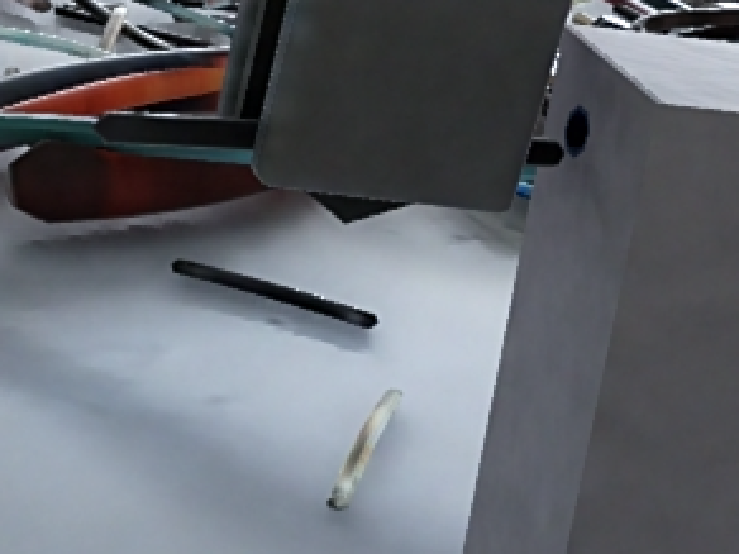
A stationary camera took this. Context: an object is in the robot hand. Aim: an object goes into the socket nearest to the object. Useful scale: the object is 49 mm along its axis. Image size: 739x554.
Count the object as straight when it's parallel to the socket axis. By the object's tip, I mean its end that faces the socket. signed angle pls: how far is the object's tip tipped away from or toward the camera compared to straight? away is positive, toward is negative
+6.8°
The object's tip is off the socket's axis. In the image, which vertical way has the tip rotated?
Up
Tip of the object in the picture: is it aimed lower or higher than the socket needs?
higher
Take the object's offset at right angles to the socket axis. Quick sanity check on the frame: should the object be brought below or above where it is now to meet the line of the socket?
Above
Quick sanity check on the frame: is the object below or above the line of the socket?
Below
